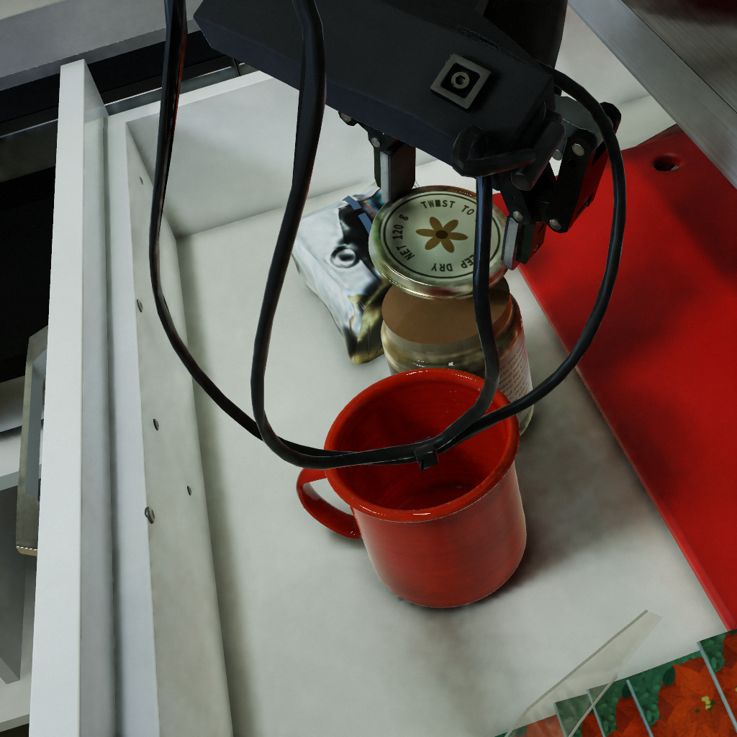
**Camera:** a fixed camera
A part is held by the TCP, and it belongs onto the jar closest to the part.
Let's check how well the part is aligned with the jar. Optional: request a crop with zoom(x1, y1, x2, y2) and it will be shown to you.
zoom(350, 190, 590, 430)
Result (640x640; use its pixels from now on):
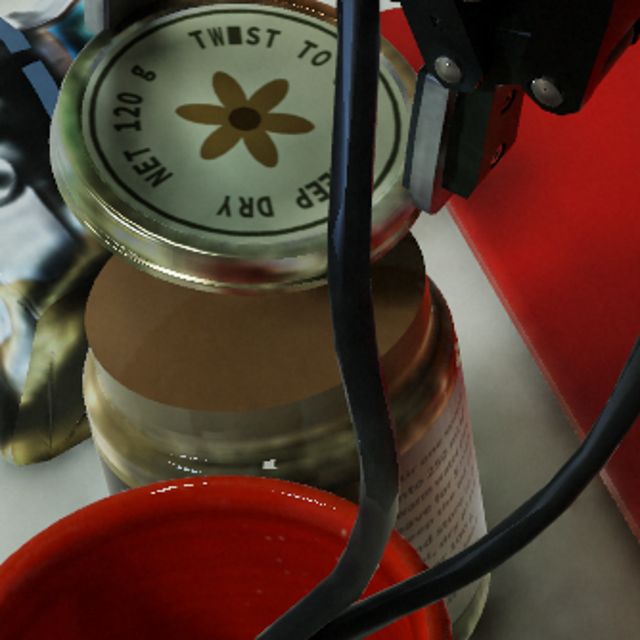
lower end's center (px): (242, 148)
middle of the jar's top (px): (253, 293)
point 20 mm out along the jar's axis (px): (236, 213)
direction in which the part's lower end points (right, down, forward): [-0.01, 0.59, 0.80]
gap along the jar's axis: 24.3 mm
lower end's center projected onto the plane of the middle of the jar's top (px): (262, 246)
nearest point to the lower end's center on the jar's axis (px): (232, 195)
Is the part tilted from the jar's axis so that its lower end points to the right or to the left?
left
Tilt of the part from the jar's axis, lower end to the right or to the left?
left
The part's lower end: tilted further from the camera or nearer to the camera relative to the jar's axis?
further
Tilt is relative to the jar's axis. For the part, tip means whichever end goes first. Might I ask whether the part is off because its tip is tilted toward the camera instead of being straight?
No
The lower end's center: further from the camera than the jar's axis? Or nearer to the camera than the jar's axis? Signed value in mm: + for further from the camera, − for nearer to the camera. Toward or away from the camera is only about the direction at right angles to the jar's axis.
13.7
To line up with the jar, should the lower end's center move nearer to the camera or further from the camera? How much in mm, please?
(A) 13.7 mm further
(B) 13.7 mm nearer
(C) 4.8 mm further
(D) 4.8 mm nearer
B
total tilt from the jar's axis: 16°
